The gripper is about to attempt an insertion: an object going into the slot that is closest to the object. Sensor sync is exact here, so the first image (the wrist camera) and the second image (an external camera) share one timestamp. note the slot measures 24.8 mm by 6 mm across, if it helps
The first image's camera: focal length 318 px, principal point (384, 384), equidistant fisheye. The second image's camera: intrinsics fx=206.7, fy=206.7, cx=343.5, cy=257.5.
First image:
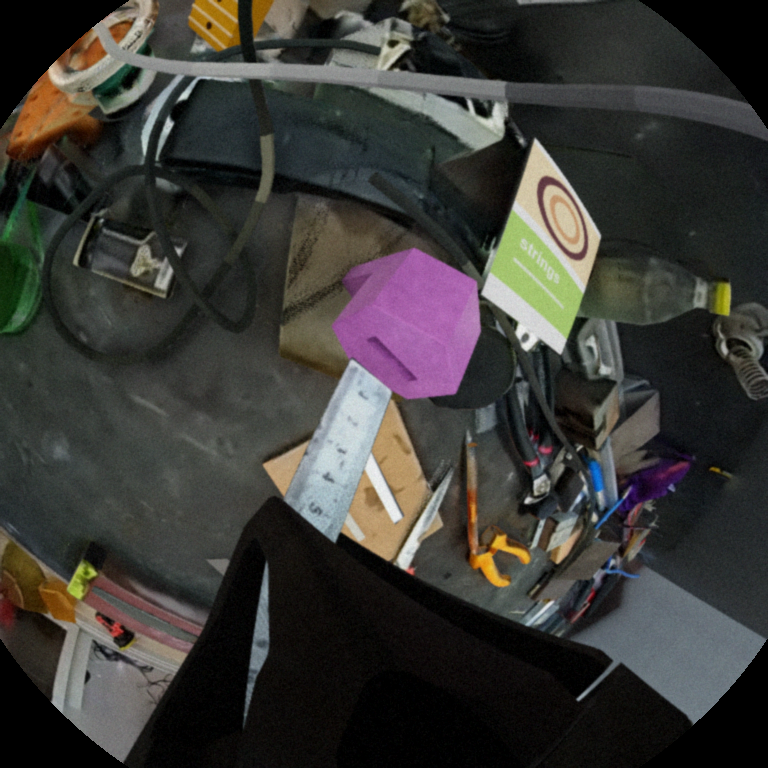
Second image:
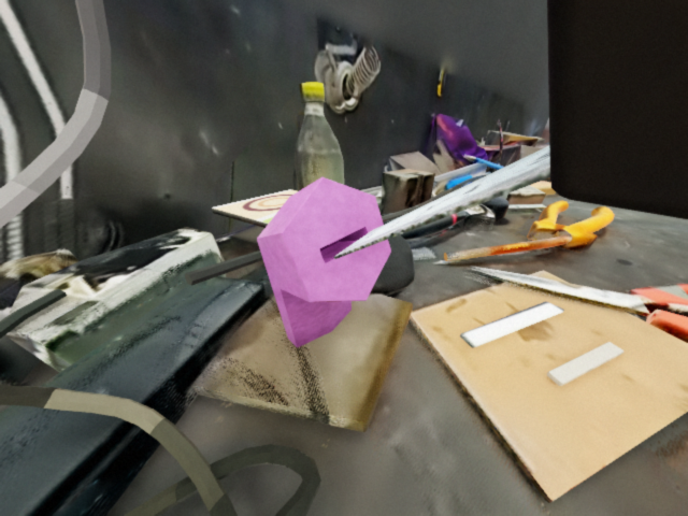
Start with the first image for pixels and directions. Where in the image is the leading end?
(373, 373)
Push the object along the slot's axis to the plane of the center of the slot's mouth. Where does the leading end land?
(386, 351)
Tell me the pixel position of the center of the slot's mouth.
(392, 360)
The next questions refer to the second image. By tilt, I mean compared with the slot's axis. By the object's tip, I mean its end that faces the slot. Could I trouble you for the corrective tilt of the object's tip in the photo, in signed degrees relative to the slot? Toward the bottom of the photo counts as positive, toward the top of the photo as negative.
-12°
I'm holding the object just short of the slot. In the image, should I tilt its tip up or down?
Up
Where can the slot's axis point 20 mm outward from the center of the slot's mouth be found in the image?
(382, 241)
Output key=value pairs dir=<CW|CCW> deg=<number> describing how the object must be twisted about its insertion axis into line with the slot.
dir=CW deg=6
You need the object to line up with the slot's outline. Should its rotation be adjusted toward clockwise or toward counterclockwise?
It should be adjusted toward clockwise.
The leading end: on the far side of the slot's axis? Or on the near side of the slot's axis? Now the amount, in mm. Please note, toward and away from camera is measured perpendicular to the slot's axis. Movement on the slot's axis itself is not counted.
4.8 mm to the near side
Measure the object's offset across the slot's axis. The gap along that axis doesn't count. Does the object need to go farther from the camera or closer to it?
Farther from the camera, by 4.8 mm.
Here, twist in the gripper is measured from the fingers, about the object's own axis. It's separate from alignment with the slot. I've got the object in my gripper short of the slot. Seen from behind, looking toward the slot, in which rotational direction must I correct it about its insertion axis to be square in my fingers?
Clockwise
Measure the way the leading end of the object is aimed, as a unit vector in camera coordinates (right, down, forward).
[-0.50, 0.18, 0.85]
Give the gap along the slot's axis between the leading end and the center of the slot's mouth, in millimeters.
10.9
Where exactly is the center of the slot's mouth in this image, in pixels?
(346, 243)
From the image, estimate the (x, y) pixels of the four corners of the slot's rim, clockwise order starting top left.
(319, 249), (365, 226), (369, 239), (324, 263)
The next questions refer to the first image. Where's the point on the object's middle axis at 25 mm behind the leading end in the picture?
(347, 433)
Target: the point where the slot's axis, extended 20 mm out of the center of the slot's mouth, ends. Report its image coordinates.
(367, 402)
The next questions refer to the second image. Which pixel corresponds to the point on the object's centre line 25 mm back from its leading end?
(408, 220)
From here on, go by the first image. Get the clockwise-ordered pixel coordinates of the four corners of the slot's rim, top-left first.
(365, 339), (375, 335), (418, 379), (408, 381)
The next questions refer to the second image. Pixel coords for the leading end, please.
(353, 244)
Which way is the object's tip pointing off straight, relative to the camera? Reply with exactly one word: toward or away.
away
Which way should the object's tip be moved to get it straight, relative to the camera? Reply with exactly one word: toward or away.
toward
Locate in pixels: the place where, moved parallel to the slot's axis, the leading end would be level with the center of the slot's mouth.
(336, 245)
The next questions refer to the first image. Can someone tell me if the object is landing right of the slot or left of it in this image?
It's landing left of it.
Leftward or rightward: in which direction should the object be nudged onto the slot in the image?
Rightward
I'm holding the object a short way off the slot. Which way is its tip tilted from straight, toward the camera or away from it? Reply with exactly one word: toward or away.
away
